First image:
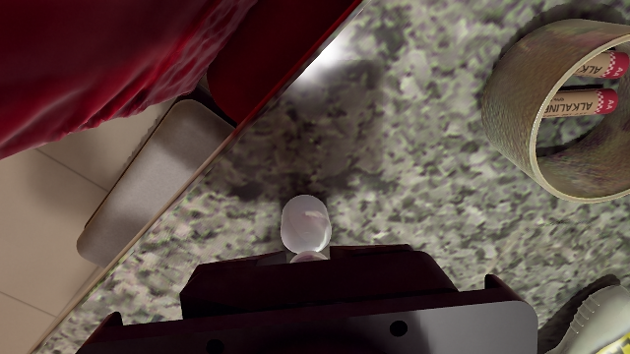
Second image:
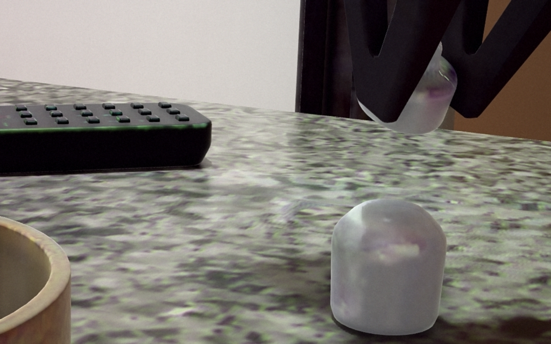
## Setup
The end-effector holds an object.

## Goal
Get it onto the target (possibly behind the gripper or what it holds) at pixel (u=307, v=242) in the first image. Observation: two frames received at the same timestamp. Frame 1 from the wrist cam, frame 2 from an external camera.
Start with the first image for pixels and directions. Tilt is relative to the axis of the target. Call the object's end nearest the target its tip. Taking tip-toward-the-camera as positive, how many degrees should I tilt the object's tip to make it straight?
28.9 degrees

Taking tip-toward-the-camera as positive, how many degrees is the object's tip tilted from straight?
-28.9 degrees
